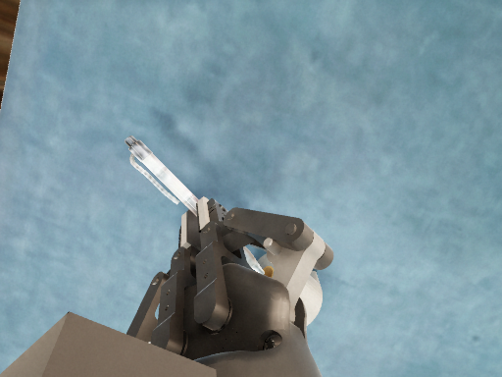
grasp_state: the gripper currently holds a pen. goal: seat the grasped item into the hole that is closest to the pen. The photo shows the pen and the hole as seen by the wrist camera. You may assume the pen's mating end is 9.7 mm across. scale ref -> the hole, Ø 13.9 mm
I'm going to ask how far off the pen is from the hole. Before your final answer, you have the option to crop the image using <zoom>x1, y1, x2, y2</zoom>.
<zoom>200, 230, 300, 330</zoom>
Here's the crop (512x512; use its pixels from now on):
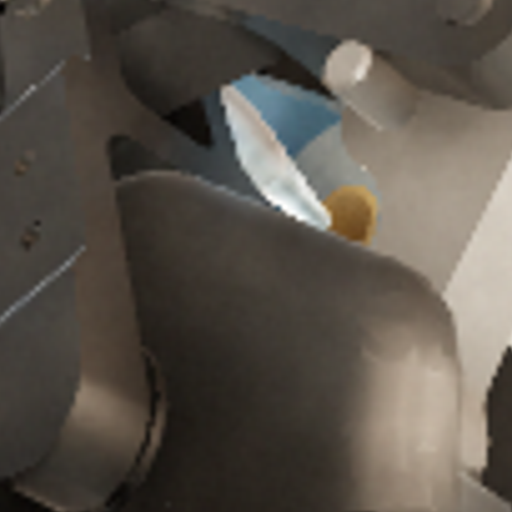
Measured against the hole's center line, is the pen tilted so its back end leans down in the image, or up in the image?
Up
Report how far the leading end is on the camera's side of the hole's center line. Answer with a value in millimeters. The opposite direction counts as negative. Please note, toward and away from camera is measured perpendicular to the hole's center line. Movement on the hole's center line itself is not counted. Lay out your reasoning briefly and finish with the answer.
Leading end at x=324, y=225, hole at x=336, y=233
Gap along the axis ≈ 2.4 mm
Pushed straight in, it lands at x=335, y=234
Its miss has a component of 0.2 px away from the camera
Scale that way ≈ 3.89 px/mm
Offset = 0.2 / 3.89 = 0.1 mm
Answer: -0.1
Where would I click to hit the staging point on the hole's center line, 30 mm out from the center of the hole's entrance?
x=203, y=127
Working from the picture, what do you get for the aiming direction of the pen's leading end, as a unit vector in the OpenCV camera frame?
[0.67, 0.72, 0.18]
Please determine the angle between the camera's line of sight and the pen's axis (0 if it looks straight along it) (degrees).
66
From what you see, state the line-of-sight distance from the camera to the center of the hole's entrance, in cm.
23.0 cm
